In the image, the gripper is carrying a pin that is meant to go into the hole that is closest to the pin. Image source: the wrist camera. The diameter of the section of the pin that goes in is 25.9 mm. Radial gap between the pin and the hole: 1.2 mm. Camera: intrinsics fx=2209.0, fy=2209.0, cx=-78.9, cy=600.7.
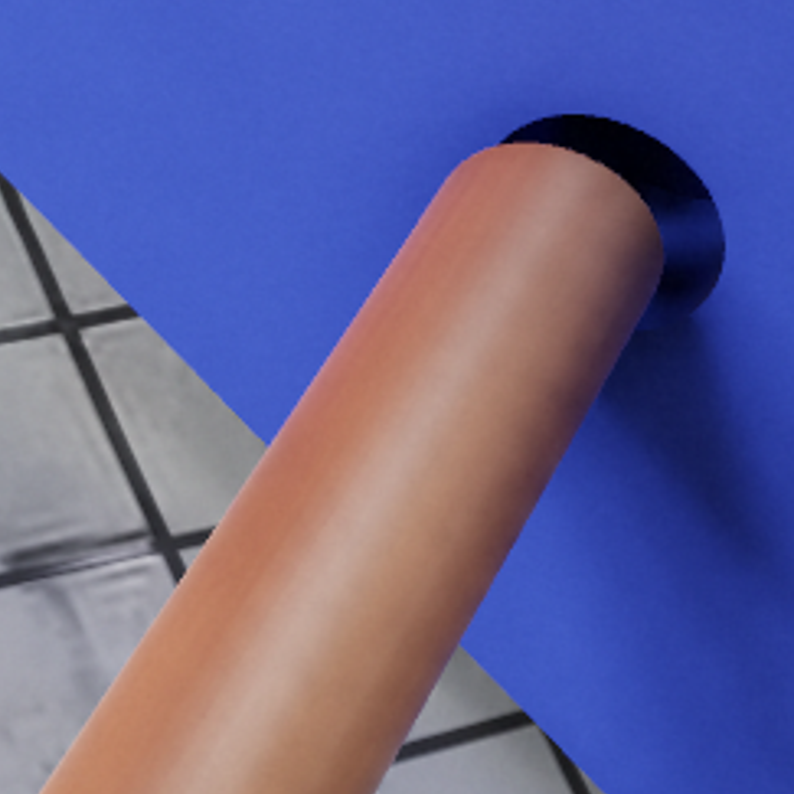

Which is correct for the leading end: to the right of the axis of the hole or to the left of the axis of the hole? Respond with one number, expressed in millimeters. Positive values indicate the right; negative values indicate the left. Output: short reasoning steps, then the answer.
Leading end at (551, 233), hole at (597, 226)
Gap along the axis ≈ 2.4 mm
Pushed straight in, it lands at (560, 221)
Its miss has a component of 33.0 px to the left
Scale that way ≈ 9.1 px/mm
Offset = 33.0 / 9.1 = 3.6 mm
=> -3.6

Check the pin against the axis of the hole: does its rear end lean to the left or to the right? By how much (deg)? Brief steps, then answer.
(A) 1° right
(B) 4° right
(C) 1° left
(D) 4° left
Leading end at (551, 233)
50 mm back along its center line: (366, 538)
If it were straight, that would be at (336, 517)
The difference has a component of 36.5 px to the right
At about 10.13 px/mm, that's 36.5 / 10.13 = 3.6 mm
Its rear end leans asin(3.6 / 50) = 4° that way, so its leading end points to the left
=> B

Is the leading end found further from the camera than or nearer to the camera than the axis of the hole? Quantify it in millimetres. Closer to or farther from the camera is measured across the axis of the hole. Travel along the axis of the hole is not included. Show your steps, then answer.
Leading end at (551, 233), hole at (597, 226)
Gap along the axis ≈ 2.4 mm
Pushed straight in, it lands at (560, 221)
Its miss has a component of 17.4 px further from the camera
Scale that way ≈ 6.99 px/mm
Offset = 17.4 / 6.99 = 2.5 mm
=> 2.5 mm further
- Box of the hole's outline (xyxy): [478, 114, 724, 331]
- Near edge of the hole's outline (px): (661, 142)
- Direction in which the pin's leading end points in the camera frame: [0.51, -0.69, 0.51]
